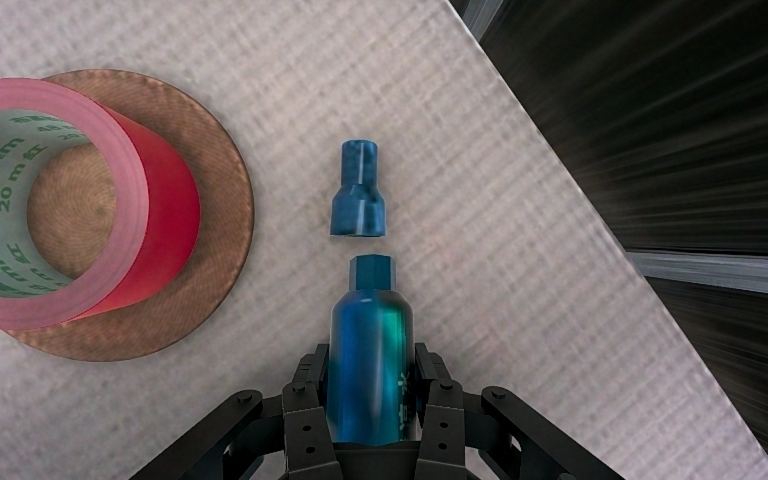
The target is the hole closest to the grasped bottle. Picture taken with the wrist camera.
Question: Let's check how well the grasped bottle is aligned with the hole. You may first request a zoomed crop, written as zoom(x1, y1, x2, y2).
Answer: zoom(240, 160, 500, 420)
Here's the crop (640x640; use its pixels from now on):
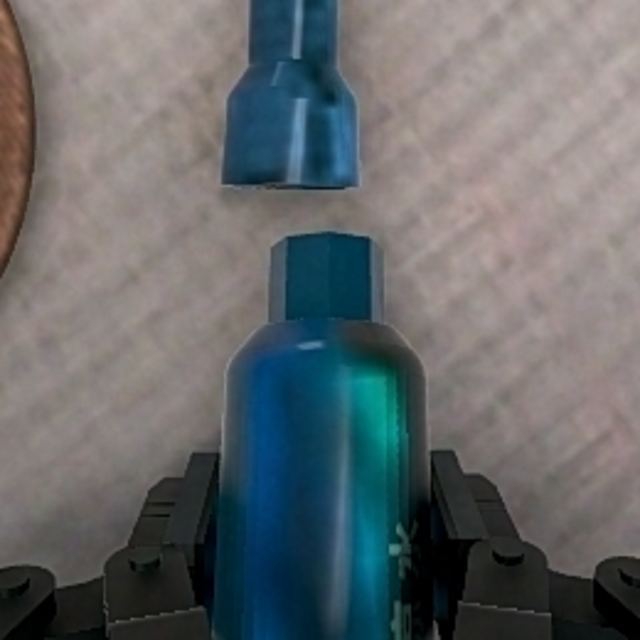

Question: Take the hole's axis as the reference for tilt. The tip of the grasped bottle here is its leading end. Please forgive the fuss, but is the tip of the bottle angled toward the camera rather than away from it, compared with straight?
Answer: No

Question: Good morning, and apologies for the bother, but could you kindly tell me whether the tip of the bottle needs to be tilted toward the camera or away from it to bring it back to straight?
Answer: Toward
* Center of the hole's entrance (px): (291, 187)
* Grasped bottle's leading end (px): (327, 248)
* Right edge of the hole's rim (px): (351, 188)
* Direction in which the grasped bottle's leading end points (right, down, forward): [0.00, -0.94, 0.34]
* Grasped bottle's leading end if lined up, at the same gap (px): (290, 247)
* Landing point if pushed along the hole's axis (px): (328, 188)
